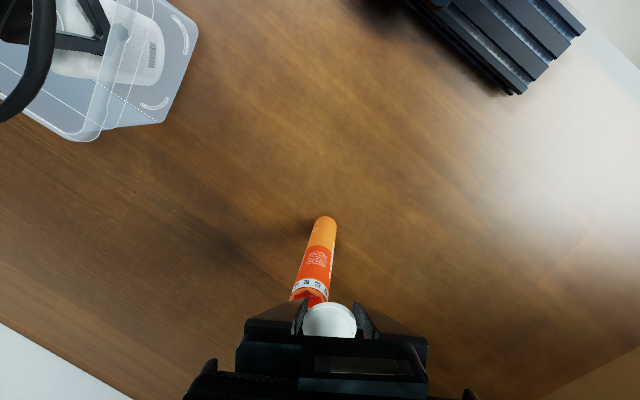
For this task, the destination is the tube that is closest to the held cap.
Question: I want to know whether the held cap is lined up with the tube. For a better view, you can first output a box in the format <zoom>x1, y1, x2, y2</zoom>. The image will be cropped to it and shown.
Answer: <zoom>240, 240, 400, 400</zoom>
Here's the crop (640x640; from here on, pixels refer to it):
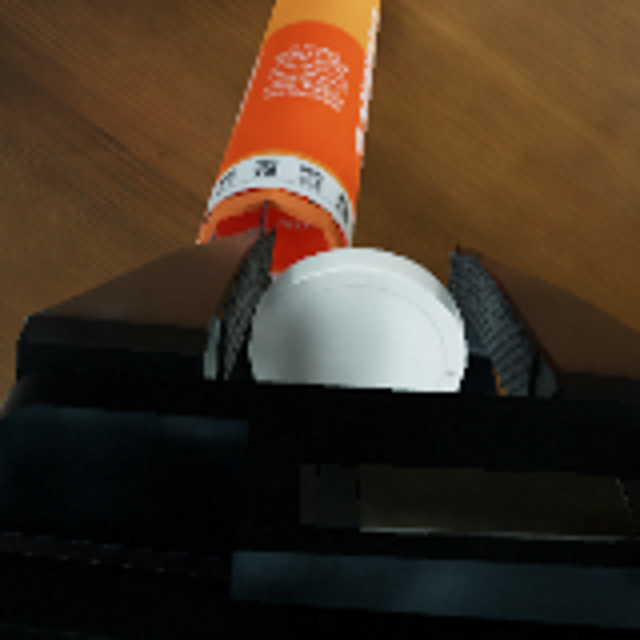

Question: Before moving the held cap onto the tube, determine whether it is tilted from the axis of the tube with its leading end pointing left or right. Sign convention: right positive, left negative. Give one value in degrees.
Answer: -4.3

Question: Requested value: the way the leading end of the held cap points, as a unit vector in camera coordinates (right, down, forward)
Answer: [0.04, -0.29, 0.96]

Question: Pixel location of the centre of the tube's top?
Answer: (270, 265)

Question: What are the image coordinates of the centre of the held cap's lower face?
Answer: (357, 334)

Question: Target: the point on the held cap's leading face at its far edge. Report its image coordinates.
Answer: (342, 416)

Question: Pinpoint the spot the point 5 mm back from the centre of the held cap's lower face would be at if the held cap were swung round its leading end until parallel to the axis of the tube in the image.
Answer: (354, 359)

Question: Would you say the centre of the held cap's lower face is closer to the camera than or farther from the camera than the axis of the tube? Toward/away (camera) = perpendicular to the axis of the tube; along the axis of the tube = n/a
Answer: closer

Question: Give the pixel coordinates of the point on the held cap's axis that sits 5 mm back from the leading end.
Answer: (357, 358)

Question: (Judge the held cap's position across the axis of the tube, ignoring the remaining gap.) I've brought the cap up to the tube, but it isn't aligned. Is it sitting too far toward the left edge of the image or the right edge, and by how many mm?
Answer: The right edge, 16.4 mm

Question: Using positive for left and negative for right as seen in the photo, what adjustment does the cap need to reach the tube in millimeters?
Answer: +16.4 mm

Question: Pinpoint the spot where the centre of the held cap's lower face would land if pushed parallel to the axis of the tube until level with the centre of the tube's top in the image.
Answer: (364, 266)

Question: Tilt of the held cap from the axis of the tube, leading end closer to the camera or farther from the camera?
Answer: farther

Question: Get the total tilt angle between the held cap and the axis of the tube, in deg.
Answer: 5.1°
